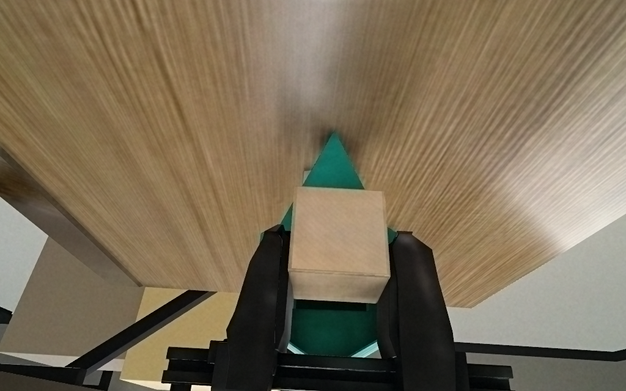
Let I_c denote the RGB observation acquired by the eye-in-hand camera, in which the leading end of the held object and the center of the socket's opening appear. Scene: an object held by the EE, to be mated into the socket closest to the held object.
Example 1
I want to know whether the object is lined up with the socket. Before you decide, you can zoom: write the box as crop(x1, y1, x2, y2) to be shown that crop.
crop(250, 150, 440, 340)
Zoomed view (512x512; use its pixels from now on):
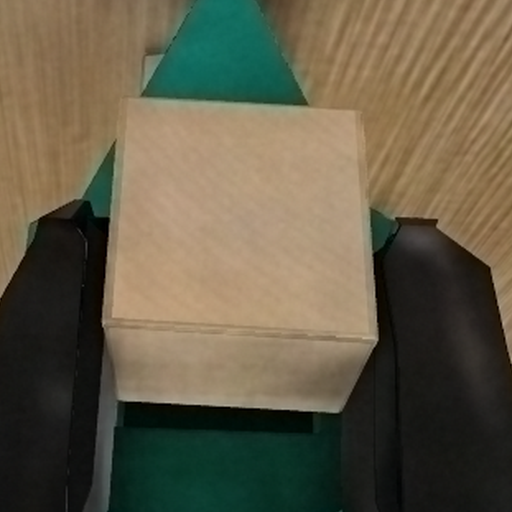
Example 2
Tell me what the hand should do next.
Tilt the object's tail end 4.2° to the left, pivoting on its leading end. Move the object 2.4 mm to the left and 2.7 mm further from the camera. Then slide it straight in.
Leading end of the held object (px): [230, 303]
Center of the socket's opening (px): [216, 332]
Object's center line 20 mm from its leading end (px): [240, 244]
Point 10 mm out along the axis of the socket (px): [214, 309]
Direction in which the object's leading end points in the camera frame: [-0.01, 0.52, 0.85]
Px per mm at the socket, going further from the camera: 6.0
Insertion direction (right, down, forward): [0.06, 0.52, 0.85]
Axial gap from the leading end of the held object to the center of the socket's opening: 19.0 mm
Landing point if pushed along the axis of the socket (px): [231, 348]
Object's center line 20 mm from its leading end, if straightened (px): [228, 244]
